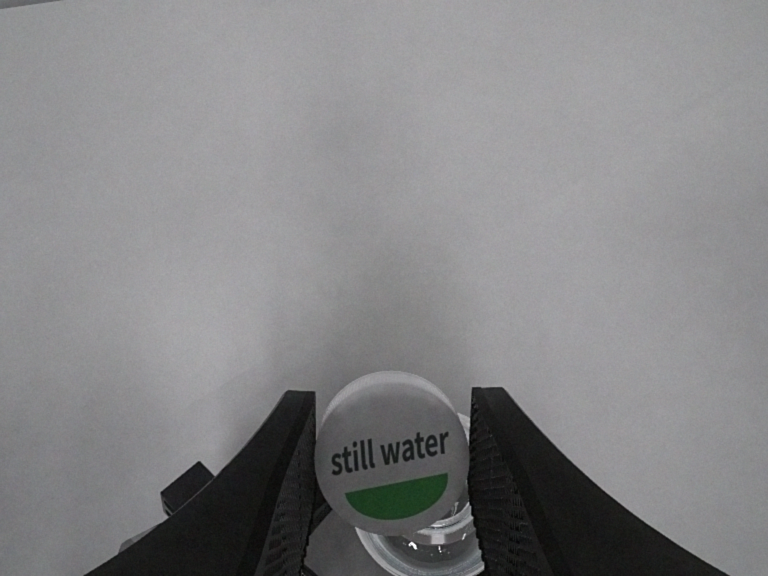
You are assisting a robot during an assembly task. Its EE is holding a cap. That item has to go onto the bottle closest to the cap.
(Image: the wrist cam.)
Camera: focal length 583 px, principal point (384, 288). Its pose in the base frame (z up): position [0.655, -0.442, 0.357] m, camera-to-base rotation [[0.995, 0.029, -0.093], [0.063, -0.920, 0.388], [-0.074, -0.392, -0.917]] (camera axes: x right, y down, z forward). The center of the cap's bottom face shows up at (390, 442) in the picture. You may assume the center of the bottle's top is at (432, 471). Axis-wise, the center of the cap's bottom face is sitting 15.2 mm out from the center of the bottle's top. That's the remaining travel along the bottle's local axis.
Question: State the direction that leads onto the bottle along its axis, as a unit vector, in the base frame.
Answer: [0.00, 0.00, -1.00]

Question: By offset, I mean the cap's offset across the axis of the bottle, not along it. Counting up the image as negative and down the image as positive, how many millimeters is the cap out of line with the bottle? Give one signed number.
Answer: -4.5 mm

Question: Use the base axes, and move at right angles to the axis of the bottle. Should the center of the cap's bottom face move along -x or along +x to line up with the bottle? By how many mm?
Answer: +x, 9.2 mm

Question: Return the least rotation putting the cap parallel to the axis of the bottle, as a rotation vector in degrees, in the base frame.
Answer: [-25, -7, 0]

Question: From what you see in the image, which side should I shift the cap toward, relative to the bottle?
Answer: The right

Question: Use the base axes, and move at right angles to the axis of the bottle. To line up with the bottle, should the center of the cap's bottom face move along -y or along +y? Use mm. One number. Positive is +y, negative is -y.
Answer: -4.0

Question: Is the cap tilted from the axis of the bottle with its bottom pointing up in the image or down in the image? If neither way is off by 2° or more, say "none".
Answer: Up

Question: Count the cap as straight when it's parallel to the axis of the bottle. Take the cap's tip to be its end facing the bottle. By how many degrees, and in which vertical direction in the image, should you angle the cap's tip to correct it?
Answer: 26° down

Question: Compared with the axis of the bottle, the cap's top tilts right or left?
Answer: Right

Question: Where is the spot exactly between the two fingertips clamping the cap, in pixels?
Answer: (391, 431)

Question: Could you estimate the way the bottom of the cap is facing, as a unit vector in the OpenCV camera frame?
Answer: [-0.02, -0.04, 1.00]

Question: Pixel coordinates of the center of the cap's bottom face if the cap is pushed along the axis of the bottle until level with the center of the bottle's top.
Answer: (394, 451)
